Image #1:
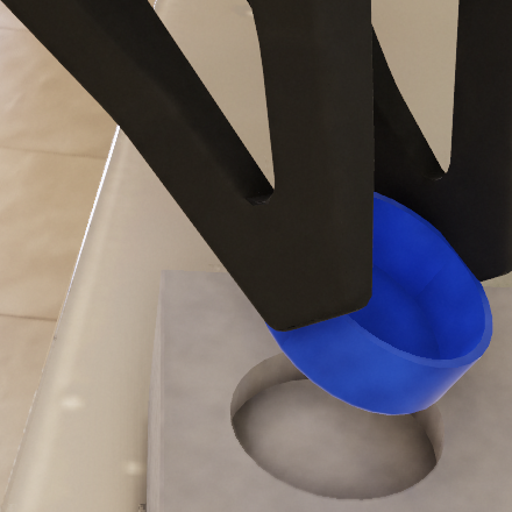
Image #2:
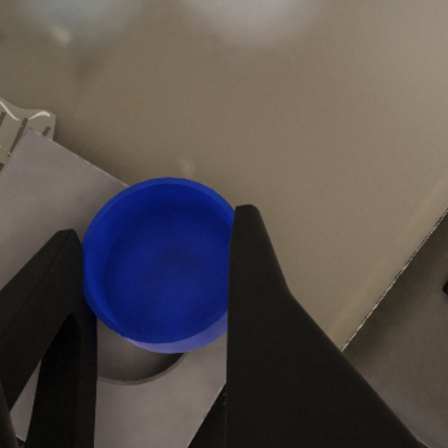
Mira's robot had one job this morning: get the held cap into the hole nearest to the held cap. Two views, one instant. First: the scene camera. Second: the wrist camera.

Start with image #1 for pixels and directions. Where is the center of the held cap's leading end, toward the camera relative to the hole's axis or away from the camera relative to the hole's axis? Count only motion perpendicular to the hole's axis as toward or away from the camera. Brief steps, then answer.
Leading end at (349, 326), hole at (338, 418)
Gap along the axis ≈ 26.4 mm
Pushed straight in, it lands at (320, 474)
Its miss has a component of 58.6 px toward the camera
Scale that way ≈ 4.87 px/mm
Offset = 58.6 / 4.87 = 12.0 mm
So: Toward

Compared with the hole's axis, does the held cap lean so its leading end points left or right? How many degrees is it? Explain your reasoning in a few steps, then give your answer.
Leading end at (349, 326)
10 mm back along its center line: (391, 277)
If it were straight, that would be at (362, 264)
The difference has a component of 31.0 px right
At about 7.96 px/mm, that's 31.0 / 7.96 = 3.9 mm
Its tail end leans asin(3.9 / 10) = 23° that way, so its leading end points left
So: 23 degrees left

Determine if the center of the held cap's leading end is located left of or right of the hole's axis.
Left

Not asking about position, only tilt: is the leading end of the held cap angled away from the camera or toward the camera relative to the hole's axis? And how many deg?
2 degrees away

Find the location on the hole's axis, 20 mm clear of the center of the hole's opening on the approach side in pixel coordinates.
(359, 311)

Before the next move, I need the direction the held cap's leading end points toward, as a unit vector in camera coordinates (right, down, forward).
[-0.52, 0.70, 0.50]

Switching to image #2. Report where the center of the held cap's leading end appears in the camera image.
(175, 275)

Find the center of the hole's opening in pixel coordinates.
(126, 309)

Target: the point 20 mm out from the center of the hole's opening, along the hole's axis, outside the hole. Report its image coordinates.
(125, 316)

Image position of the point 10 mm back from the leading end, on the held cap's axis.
(162, 259)

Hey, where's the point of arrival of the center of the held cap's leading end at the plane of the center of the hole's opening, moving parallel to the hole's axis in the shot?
(169, 272)
